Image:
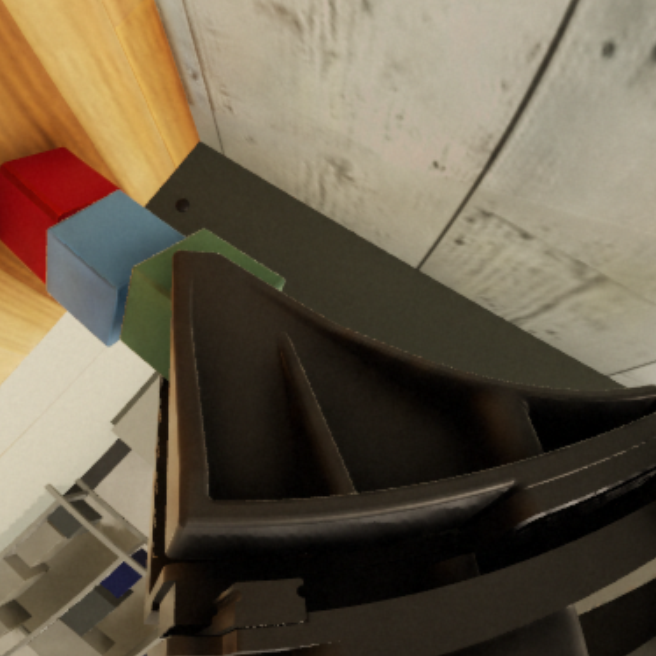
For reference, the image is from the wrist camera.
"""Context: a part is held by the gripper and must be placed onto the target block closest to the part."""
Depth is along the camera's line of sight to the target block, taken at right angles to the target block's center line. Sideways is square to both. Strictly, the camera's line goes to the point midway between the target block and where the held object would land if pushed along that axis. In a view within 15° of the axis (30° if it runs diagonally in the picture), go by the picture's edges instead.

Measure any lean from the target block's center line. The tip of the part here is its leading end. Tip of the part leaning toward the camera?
No

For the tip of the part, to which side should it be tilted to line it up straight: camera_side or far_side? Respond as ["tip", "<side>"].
["tip", "camera_side"]

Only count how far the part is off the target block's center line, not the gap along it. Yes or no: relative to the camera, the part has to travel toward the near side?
No

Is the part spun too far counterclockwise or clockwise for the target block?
Clockwise

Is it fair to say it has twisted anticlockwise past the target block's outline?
No

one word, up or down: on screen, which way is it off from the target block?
up

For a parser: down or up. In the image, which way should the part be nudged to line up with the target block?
down
